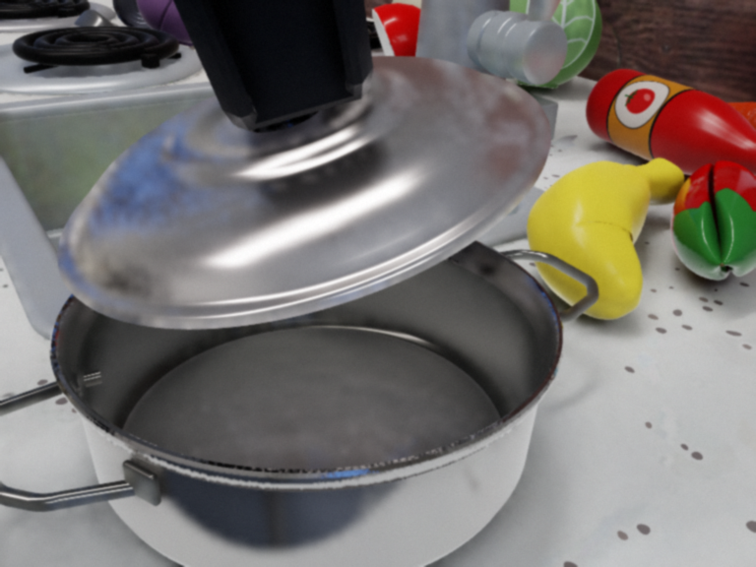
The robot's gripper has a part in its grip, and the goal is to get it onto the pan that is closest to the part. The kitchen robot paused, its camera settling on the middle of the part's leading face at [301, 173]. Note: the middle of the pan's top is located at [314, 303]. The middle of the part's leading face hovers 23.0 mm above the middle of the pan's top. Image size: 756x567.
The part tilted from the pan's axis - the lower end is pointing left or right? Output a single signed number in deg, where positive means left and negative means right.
-15

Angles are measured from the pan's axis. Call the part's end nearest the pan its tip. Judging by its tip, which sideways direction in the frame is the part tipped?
Right

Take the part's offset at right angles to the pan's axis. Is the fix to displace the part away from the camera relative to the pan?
No

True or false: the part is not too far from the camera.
False

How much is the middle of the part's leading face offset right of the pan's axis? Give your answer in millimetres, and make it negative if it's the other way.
-2.0

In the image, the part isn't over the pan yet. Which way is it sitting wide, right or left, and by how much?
Left, 2.0 mm

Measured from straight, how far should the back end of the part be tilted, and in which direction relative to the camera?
5°, away from the camera

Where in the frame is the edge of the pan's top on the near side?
[319, 475]

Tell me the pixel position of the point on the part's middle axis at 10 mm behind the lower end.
[287, 127]

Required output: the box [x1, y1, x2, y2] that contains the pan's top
[52, 209, 565, 475]

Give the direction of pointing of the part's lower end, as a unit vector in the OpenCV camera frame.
[0.22, 0.80, 0.56]

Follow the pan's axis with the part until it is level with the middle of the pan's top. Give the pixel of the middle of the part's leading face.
[303, 274]

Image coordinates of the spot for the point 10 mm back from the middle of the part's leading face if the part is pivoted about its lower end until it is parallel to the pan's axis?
[300, 124]

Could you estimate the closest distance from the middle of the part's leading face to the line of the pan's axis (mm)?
12.6 mm

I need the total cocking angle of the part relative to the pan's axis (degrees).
16 deg
